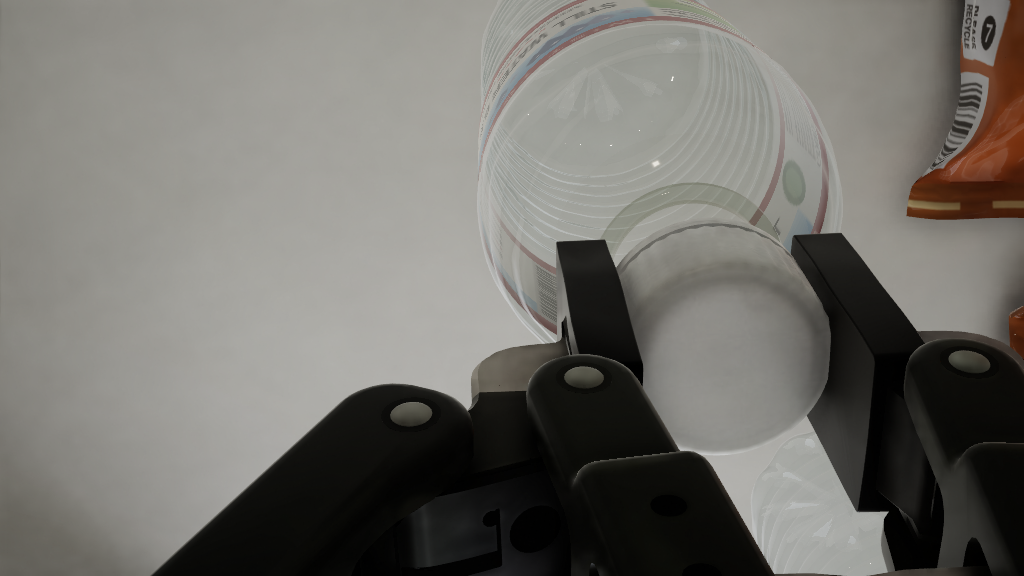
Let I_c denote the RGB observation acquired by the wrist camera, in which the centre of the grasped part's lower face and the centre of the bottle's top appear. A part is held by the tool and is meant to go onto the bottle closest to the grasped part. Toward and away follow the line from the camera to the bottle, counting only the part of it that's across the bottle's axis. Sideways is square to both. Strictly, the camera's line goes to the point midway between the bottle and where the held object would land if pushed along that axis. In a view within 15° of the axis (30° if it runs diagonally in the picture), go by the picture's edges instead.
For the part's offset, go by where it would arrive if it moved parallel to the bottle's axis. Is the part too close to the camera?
Yes.
